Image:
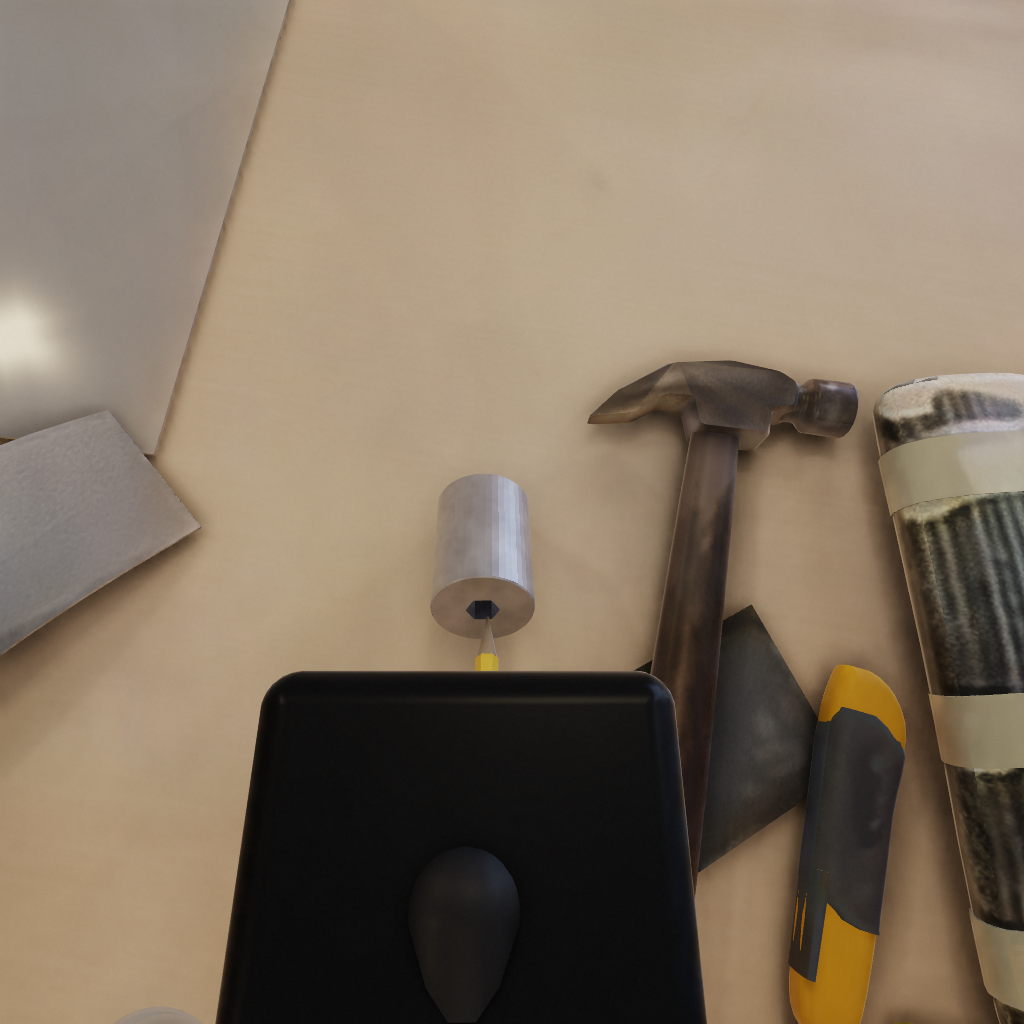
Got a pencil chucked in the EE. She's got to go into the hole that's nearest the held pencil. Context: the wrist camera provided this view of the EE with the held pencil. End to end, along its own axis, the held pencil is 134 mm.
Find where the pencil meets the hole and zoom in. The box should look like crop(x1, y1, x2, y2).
crop(440, 580, 540, 680)
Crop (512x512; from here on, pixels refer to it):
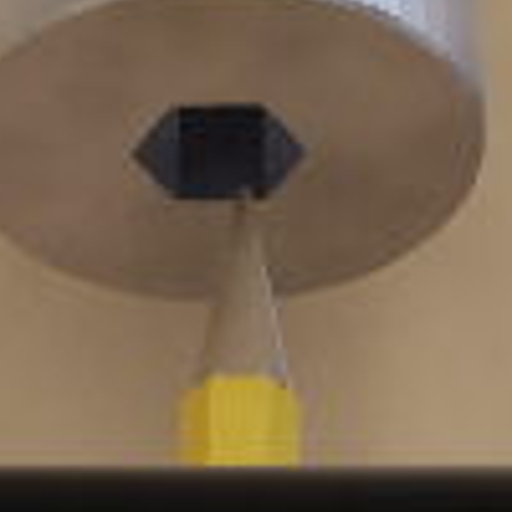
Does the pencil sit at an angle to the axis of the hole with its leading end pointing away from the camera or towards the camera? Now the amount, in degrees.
Towards, 5.0°
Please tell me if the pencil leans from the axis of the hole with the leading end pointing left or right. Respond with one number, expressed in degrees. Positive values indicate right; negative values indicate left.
0.7
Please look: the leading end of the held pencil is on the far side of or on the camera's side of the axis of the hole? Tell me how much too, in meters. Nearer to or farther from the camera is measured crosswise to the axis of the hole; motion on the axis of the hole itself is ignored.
0.000 m
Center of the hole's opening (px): (219, 153)
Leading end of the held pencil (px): (243, 189)
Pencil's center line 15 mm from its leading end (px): (240, 386)
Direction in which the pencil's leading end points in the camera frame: [-0.01, -0.77, 0.64]
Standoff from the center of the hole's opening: 0.003 m
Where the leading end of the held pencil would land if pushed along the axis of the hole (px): (243, 150)
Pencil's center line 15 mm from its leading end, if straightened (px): (243, 376)
